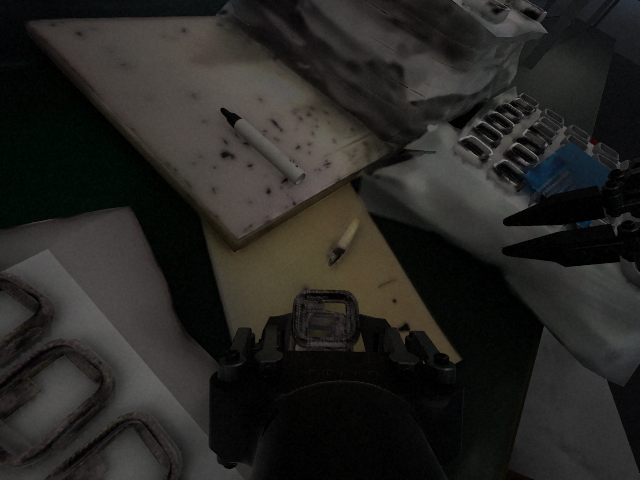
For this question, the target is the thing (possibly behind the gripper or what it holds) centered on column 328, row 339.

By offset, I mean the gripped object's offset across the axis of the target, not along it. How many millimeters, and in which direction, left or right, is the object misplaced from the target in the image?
6.3 mm, left
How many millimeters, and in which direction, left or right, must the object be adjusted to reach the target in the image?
6.3 mm, right
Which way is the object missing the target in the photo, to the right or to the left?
It's missing it to the left.
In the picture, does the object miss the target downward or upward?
It misses upward in the picture.
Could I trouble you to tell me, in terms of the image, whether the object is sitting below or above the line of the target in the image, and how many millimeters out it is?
Above, 9.8 mm
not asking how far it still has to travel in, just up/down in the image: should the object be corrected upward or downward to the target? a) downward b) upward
a
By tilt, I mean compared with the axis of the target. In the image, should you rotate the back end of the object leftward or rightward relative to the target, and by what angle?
Rightward, 16°
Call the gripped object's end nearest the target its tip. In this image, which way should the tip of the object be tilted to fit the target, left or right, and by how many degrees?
Left, 16 degrees
